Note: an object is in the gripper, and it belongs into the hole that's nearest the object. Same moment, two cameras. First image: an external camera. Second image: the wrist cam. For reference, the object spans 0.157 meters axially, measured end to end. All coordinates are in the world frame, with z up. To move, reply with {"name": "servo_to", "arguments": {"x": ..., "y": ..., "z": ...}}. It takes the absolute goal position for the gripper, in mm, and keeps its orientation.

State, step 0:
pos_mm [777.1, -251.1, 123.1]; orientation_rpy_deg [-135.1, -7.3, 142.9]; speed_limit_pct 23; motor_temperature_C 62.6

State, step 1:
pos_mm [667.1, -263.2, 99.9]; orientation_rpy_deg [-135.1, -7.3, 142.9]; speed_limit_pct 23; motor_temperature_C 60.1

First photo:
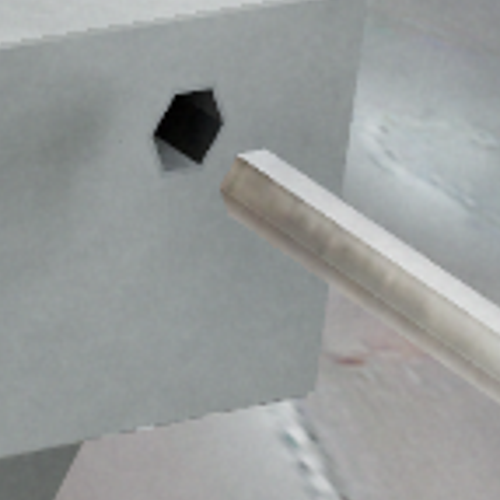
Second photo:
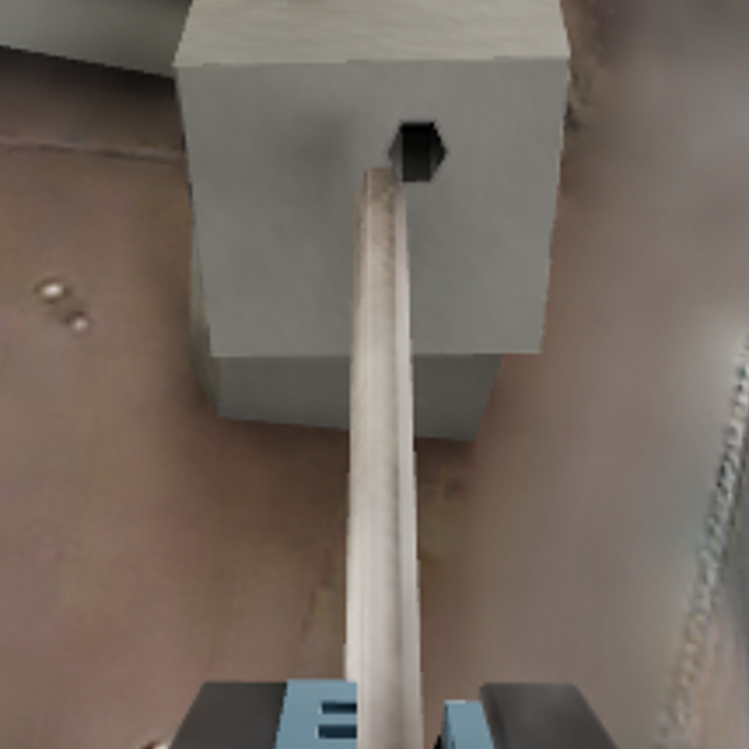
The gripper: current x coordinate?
667.1
